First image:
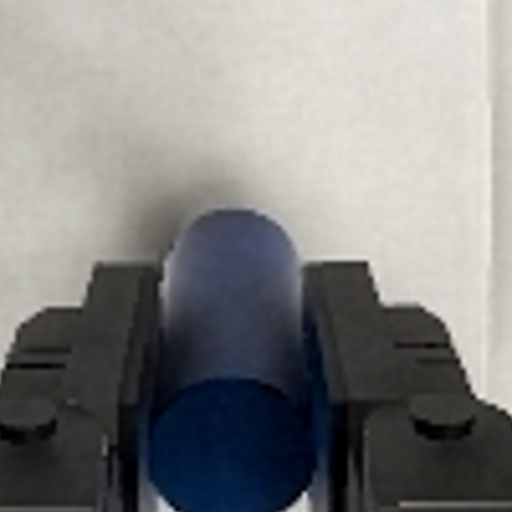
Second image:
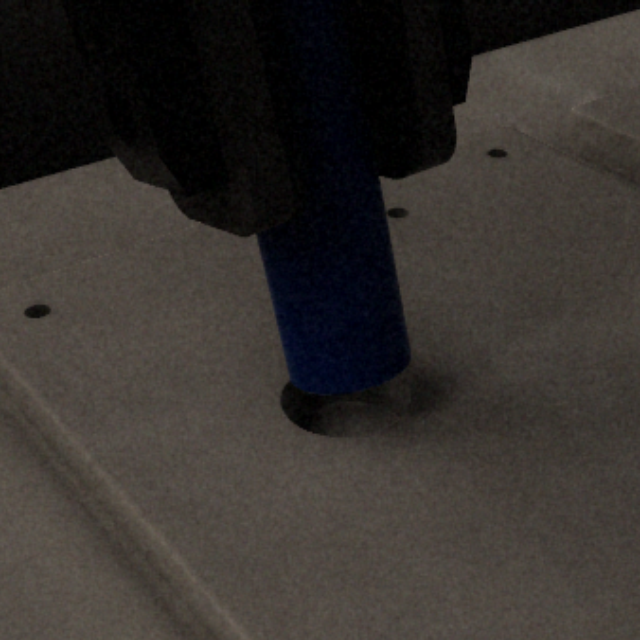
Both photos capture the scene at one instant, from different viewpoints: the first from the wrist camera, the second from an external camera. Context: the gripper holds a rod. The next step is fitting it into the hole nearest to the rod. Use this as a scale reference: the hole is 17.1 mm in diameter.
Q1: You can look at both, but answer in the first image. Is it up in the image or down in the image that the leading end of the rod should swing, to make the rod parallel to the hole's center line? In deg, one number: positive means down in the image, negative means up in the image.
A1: 14

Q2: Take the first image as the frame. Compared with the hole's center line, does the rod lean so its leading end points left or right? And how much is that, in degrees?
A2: left, 1°

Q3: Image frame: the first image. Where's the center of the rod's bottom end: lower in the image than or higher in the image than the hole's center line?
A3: higher

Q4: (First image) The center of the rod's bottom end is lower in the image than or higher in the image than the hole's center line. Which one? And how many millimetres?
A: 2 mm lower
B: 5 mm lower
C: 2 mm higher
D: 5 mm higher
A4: C

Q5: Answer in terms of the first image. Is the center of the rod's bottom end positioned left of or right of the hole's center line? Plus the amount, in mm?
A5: 0 mm
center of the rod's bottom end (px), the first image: (233, 268)
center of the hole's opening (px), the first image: (232, 277)
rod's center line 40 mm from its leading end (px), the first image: (231, 412)
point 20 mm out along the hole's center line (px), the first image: (228, 299)
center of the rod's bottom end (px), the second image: (351, 368)
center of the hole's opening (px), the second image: (346, 395)
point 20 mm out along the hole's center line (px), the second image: (340, 266)
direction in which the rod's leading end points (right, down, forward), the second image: [0.15, 0.89, 0.43]
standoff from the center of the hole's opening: 6 mm
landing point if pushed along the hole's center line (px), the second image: (352, 403)
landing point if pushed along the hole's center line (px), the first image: (234, 263)
